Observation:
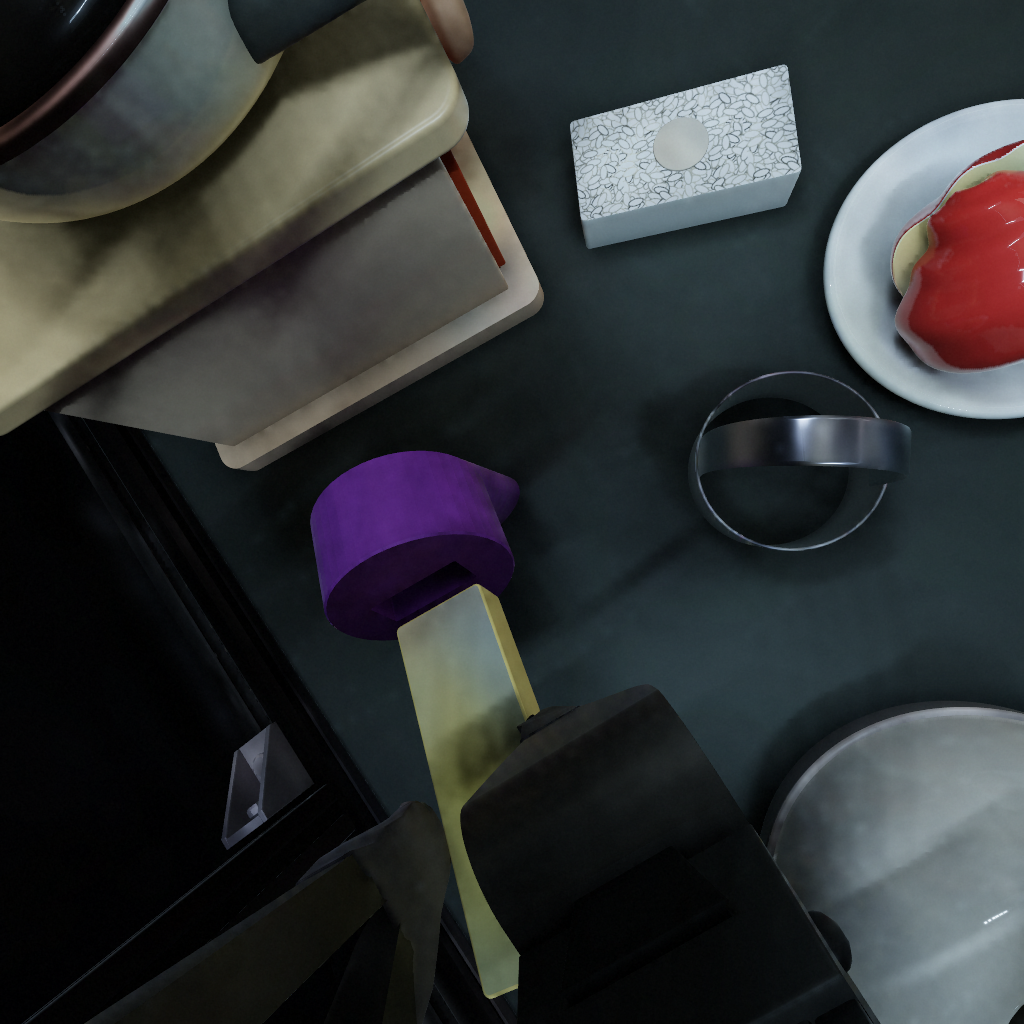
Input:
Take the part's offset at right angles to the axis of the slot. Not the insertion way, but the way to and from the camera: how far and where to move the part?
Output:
3.5 mm farther from the camera
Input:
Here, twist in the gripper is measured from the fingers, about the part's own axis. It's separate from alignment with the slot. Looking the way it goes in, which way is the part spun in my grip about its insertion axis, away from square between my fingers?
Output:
Counterclockwise
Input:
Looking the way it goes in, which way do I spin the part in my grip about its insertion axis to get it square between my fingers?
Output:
Clockwise
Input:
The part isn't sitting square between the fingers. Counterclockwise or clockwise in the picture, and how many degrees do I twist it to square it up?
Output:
Clockwise, 5.5°
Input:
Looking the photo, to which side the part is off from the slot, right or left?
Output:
Right
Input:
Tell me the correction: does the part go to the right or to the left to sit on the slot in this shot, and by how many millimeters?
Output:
To the left, 4.3 millimeters
